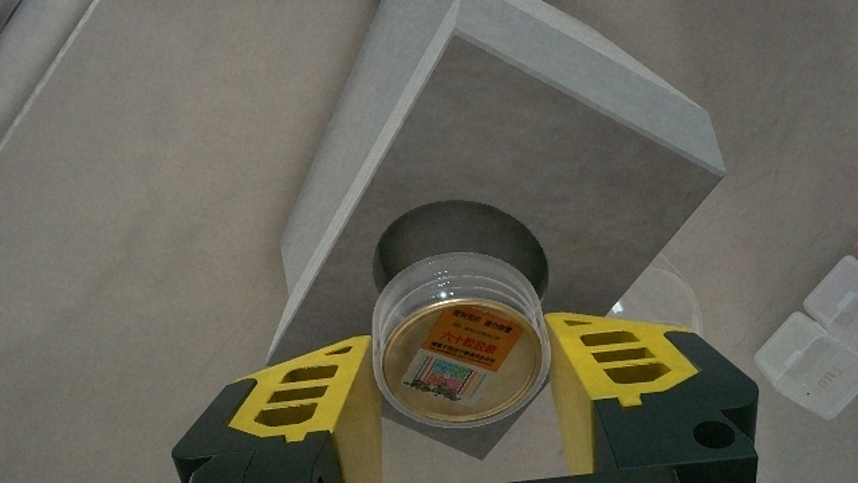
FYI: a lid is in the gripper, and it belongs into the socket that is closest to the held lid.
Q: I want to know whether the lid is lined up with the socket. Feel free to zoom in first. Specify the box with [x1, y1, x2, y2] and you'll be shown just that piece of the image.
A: [310, 140, 620, 450]
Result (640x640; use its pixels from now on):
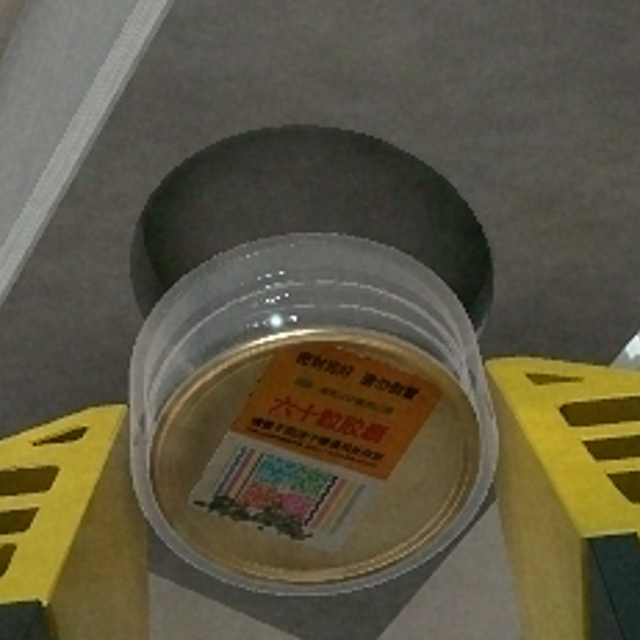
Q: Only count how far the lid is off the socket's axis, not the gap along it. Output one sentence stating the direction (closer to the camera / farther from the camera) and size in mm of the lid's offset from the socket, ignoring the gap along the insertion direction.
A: The lid is 2.5 mm farther from the camera.
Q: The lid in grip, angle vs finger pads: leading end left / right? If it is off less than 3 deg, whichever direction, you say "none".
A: none
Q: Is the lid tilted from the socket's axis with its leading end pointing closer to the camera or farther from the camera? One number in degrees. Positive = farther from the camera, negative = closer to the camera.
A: 2.7
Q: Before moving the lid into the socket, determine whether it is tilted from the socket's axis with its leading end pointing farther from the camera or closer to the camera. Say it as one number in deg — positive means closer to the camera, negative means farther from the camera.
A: -2.7
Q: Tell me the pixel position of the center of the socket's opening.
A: (310, 279)
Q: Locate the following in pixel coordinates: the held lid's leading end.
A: (304, 377)
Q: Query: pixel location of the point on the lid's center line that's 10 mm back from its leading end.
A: (312, 434)
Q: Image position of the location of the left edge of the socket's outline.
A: (129, 254)
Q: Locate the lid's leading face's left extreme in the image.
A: (129, 370)
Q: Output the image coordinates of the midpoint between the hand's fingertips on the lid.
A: (312, 424)
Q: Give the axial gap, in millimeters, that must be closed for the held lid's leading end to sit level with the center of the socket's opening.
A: 14.5 mm
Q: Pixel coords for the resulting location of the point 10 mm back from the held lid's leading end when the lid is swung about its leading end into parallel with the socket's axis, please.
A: (296, 436)
